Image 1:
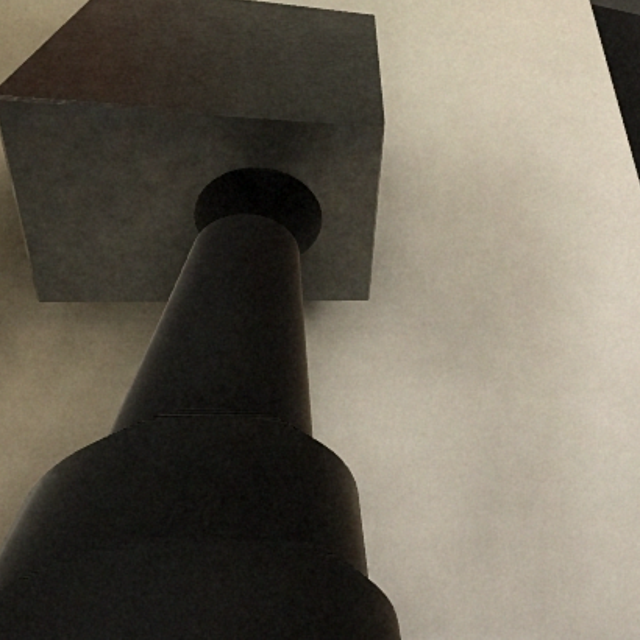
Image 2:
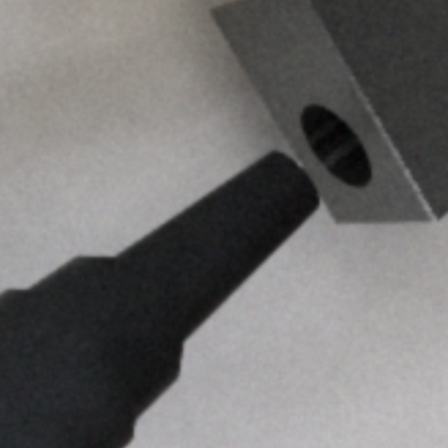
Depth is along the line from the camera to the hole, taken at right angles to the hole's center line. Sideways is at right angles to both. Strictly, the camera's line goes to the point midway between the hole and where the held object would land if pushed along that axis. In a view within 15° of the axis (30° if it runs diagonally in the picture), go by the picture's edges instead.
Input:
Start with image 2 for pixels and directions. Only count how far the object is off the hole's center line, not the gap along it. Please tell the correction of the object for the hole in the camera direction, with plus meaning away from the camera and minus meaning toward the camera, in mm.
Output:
+2 mm

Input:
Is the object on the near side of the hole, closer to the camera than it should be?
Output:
Yes
